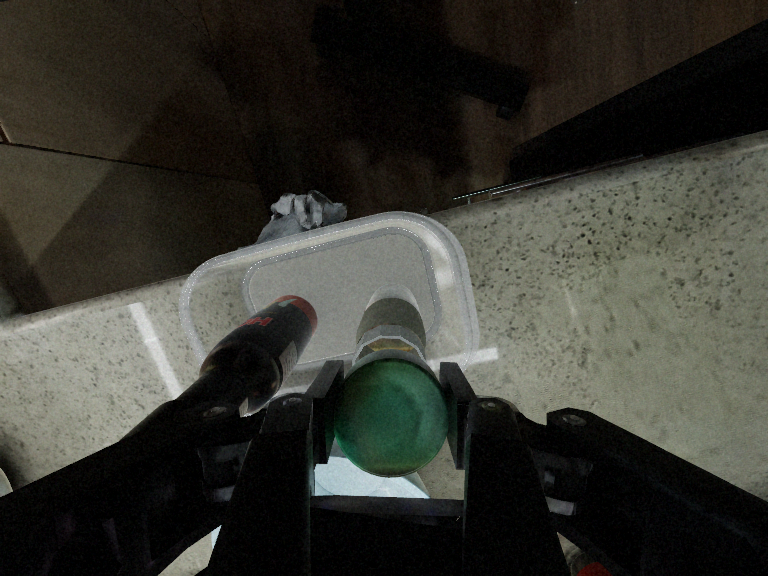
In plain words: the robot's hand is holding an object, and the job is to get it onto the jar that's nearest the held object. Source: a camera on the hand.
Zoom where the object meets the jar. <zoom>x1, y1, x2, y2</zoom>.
<zoom>280, 260, 480, 460</zoom>
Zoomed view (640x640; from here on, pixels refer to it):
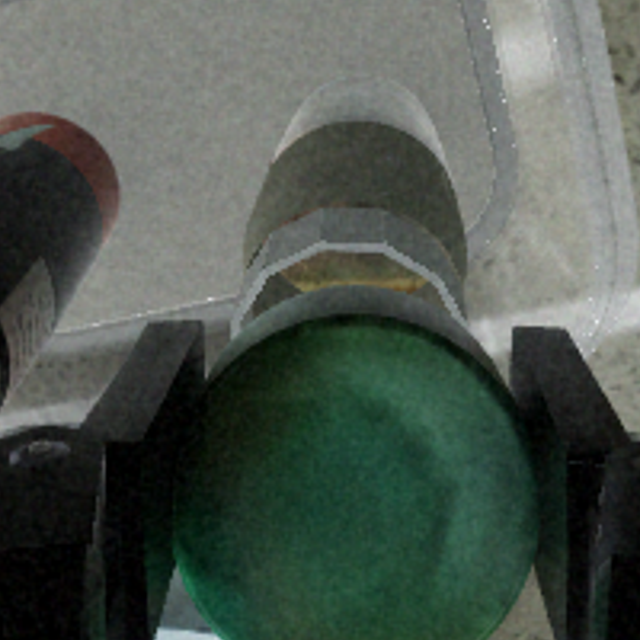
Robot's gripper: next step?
Tilt the object's rear end 15° away from the viewer, pivoting on its leading end. Shift the object 1.1 mm to the left and 1.0 mm away from the viewer. Then guide it straight on.
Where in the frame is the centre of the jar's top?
(348, 351)
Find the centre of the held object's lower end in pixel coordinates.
(352, 451)
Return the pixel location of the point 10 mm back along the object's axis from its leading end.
(352, 483)
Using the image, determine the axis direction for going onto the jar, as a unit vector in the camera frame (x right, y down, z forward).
[0.04, -0.26, 0.96]
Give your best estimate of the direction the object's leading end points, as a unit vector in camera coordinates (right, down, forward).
[0.03, 0.00, 1.00]
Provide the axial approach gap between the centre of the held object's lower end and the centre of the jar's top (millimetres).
25.4
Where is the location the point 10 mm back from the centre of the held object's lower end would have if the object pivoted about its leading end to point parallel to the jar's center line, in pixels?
(350, 505)
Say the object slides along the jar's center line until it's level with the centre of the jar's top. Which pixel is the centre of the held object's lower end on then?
(356, 345)
